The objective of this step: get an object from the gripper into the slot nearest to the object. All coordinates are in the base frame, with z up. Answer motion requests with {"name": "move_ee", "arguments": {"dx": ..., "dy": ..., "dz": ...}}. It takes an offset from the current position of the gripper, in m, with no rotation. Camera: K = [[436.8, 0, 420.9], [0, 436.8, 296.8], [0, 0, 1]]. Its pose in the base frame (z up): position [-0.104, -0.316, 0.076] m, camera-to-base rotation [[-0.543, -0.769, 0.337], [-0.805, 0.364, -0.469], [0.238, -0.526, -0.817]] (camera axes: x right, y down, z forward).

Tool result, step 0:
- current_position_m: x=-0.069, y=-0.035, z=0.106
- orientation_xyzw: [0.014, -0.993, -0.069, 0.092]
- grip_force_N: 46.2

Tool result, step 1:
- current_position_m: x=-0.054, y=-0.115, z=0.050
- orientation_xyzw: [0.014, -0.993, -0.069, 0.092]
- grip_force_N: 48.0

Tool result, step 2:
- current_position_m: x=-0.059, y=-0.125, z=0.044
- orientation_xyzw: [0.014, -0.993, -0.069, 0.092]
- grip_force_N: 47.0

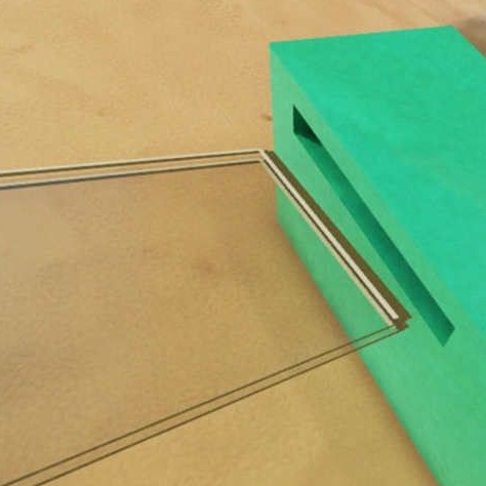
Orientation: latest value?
[0.014, -0.993, -0.069, 0.092]
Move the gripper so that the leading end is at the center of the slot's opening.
{"name": "move_ee", "arguments": {"dx": 0.000, "dy": -0.006, "dz": 0.000}}
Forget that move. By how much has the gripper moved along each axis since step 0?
x=0.010, y=-0.090, z=-0.062
